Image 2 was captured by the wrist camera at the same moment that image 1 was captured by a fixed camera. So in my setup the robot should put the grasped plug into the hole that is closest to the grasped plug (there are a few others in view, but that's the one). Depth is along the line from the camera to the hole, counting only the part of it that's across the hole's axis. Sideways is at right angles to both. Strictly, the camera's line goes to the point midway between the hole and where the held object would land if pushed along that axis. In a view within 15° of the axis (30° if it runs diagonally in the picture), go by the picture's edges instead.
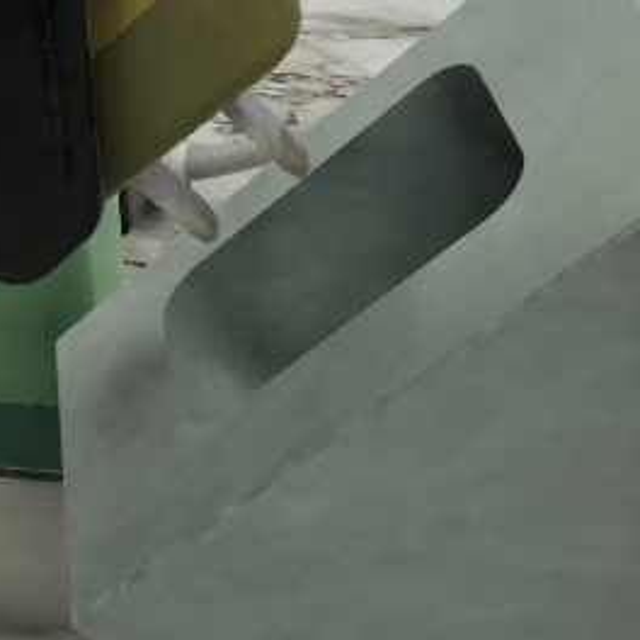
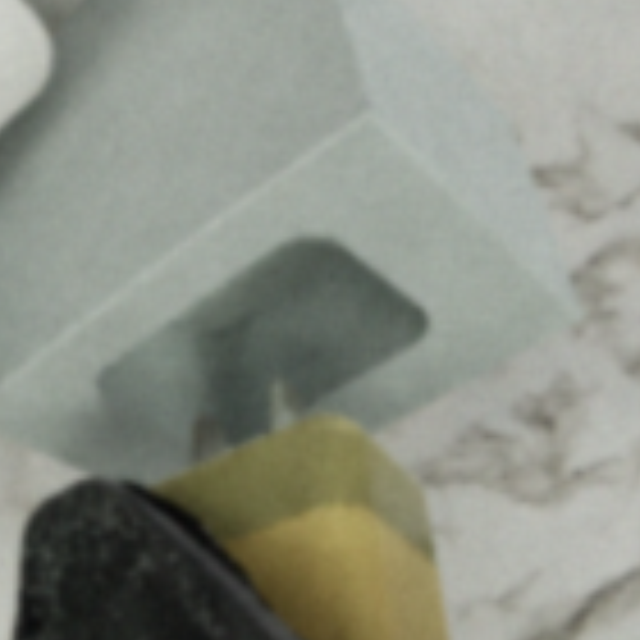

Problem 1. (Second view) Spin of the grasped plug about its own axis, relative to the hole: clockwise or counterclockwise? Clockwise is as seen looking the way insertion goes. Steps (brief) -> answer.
Across its leading end, its midline runs from [203, 419] to [287, 381]
Matched to the hole, that would run from [208, 422] to [282, 378]
So it's rolled about 8° clockwise
=> Clockwise

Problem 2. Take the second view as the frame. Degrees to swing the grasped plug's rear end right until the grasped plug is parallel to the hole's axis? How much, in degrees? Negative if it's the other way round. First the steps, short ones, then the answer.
Leading end at [244, 401]
20 mm back along its center line: [254, 524]
If it were straight, that would be at [258, 525]
The difference has a component of 4.0 px left
At about 7.71 px/mm, that's 4.0 / 7.71 = 0.5 mm
Its rear end leans asin(0.5 / 20) = 1° that way, so its leading end points right
=> 1

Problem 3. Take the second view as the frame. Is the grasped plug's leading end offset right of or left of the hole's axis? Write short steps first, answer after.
Leading end at [244, 401], hole at [259, 355]
Gap along the axis ≈ 8.3 mm
Pushed straight in, it lands at [239, 354]
Its miss has a component of 20.0 px left
Scale that way ≈ 6.92 px/mm
Offset = 20.0 / 6.92 = 2.9 mm
=> Left

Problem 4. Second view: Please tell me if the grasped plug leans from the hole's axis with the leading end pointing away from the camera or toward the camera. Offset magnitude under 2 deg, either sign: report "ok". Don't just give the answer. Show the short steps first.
If it were straight, the grasped plug would be seen about 54° from end-on
It's seen about 53° from end-on
Its rear end leans 54 - 53 = 1° toward the camera, so its leading end points away from the camera
=> ok

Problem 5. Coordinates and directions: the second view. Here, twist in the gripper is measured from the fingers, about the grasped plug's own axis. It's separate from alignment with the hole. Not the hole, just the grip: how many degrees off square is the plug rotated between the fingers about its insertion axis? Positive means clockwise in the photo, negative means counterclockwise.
8°

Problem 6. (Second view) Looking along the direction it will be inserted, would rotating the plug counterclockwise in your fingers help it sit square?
Yes
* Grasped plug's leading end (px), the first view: [258, 200]
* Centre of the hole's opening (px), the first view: [323, 245]
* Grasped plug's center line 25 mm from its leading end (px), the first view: [99, 54]
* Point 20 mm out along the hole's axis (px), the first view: [202, 132]
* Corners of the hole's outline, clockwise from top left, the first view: [158, 295], [465, 46], [538, 180], [181, 445]
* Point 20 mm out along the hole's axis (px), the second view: [274, 471]
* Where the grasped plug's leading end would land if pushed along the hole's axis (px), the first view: [307, 244]
